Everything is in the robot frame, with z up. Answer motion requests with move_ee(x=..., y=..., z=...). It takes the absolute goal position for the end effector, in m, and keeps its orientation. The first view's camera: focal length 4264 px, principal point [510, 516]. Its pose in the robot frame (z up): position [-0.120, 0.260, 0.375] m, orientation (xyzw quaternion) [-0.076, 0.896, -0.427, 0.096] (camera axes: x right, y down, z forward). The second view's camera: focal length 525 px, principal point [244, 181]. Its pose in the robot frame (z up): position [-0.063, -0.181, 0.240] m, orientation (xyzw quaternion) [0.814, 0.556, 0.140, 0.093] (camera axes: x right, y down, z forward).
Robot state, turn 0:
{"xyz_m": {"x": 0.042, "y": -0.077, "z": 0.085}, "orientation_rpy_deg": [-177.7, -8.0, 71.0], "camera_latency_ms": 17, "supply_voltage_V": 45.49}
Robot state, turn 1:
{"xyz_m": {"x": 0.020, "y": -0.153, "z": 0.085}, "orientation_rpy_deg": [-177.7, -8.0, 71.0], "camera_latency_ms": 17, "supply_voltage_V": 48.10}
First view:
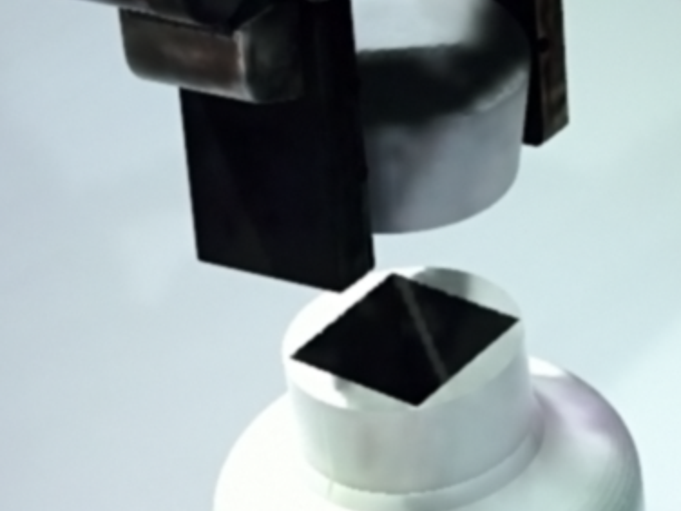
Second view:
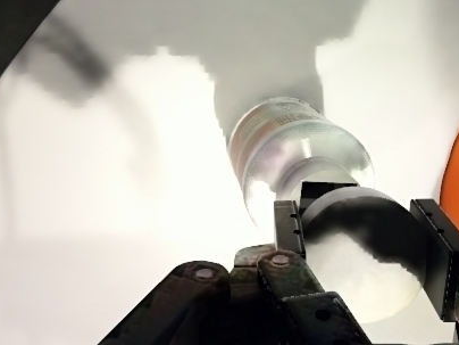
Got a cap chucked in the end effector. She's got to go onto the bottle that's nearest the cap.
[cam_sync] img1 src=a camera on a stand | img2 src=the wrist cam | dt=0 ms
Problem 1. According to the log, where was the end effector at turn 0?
{"x": 0.042, "y": -0.077, "z": 0.085}
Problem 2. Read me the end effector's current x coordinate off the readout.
0.020 m
